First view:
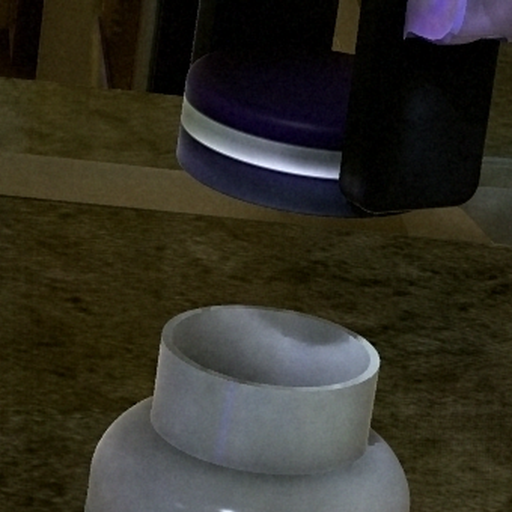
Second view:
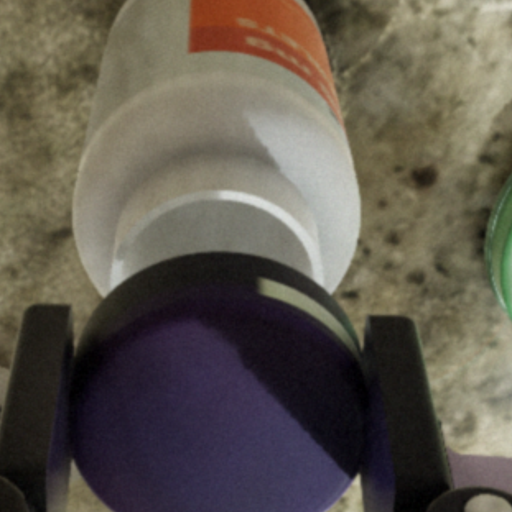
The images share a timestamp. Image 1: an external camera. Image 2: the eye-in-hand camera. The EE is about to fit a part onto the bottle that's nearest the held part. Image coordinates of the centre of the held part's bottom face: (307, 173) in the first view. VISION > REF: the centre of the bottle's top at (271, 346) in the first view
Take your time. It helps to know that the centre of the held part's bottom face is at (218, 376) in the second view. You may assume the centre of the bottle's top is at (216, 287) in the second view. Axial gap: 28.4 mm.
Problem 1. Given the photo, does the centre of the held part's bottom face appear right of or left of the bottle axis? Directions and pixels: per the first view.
right

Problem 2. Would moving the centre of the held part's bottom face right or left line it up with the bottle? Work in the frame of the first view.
left

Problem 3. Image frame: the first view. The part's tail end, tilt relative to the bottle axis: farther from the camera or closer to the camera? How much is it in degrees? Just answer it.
0°

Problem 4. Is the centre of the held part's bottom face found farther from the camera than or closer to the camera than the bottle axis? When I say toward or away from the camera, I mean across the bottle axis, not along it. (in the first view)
farther

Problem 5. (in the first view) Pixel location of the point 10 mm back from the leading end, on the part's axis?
(316, 110)

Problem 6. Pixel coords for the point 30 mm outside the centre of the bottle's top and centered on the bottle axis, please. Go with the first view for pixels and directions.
(298, 163)

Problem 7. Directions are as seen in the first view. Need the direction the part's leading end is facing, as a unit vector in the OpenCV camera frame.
[-0.15, 0.92, 0.37]

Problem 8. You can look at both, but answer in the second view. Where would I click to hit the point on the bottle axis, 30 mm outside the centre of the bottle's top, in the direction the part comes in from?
(218, 394)

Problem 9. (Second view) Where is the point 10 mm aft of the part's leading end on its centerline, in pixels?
(218, 418)

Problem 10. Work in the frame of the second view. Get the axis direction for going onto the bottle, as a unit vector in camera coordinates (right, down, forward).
[0.01, -0.57, 0.82]

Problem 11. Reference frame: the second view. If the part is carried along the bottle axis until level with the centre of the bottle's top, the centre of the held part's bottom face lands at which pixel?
(217, 276)

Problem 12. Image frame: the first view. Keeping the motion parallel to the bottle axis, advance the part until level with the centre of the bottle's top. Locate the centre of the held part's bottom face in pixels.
(282, 345)
